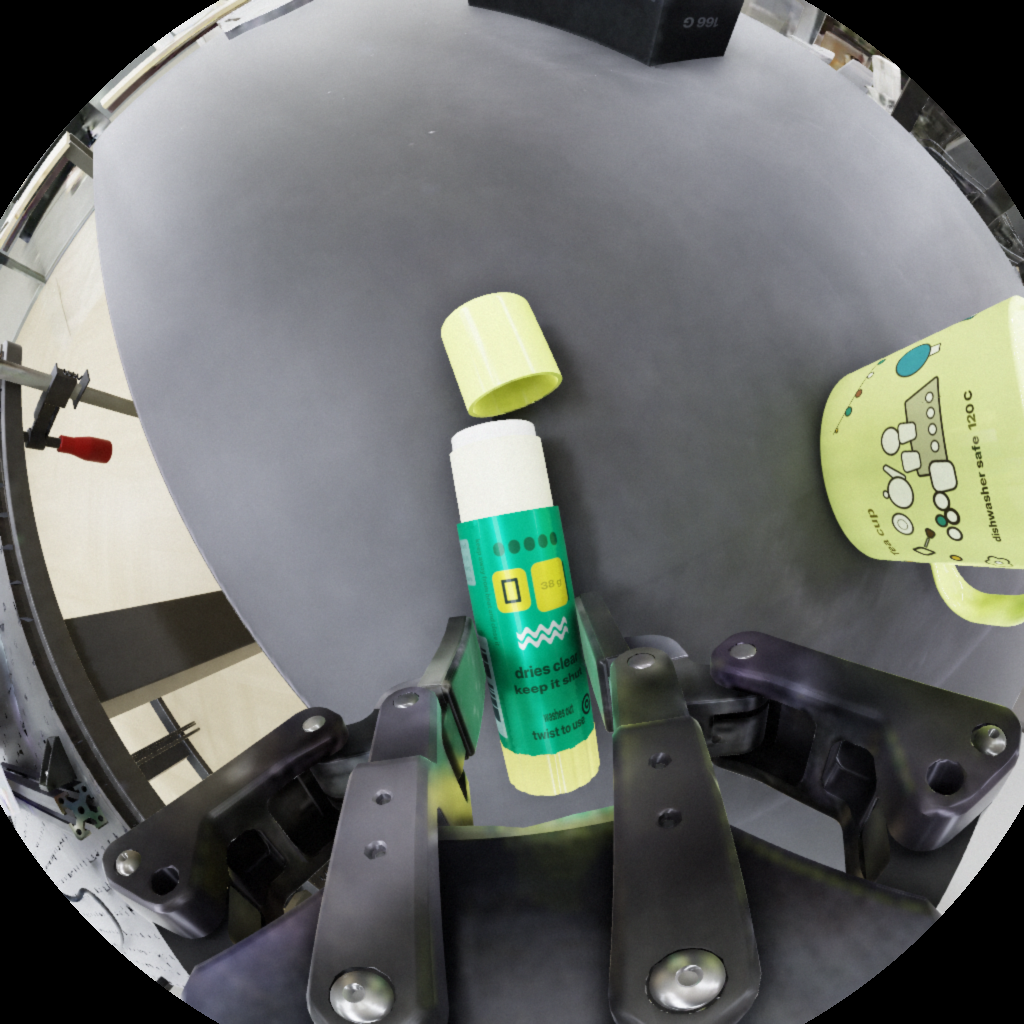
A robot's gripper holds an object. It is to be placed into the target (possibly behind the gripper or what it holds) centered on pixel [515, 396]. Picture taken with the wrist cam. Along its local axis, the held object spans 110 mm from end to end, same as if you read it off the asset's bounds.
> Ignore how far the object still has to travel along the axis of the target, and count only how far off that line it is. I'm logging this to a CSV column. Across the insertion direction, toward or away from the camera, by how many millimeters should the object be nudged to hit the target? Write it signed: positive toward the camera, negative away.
-2.7
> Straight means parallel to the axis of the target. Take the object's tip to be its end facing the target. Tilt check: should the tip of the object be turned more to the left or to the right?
left
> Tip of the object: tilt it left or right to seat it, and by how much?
Left by 10°
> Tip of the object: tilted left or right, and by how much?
Right by 10°
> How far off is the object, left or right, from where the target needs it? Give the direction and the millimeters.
10.4 mm left
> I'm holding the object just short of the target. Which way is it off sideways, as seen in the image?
Left.
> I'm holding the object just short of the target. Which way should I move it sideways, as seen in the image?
Right.
